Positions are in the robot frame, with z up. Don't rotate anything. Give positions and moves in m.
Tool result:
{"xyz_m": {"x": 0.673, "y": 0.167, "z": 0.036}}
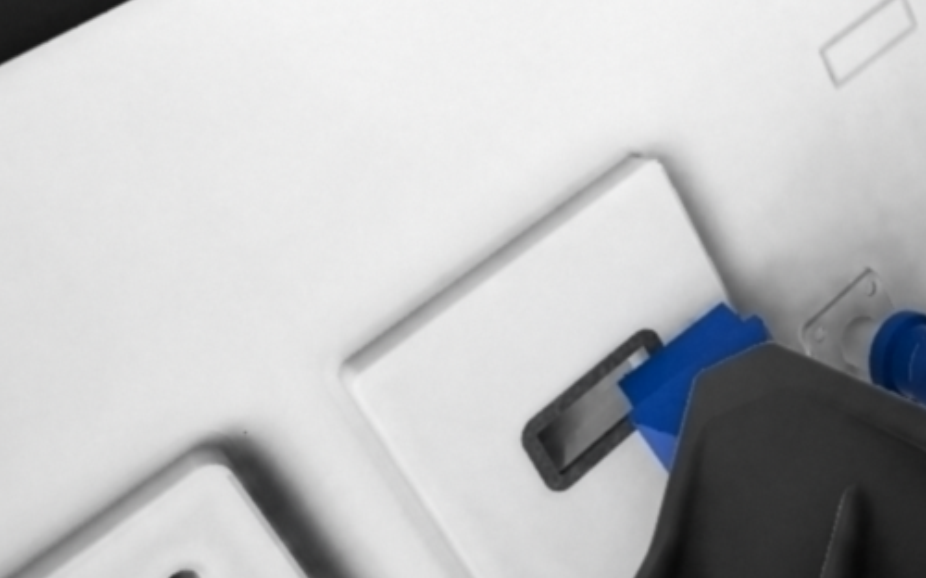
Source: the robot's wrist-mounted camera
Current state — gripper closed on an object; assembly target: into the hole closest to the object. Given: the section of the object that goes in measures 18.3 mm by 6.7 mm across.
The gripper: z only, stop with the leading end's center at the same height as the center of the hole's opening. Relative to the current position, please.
{"x": 0.000, "y": 0.000, "z": -0.003}
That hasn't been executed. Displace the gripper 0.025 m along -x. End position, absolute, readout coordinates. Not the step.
{"x": 0.648, "y": 0.167, "z": 0.036}
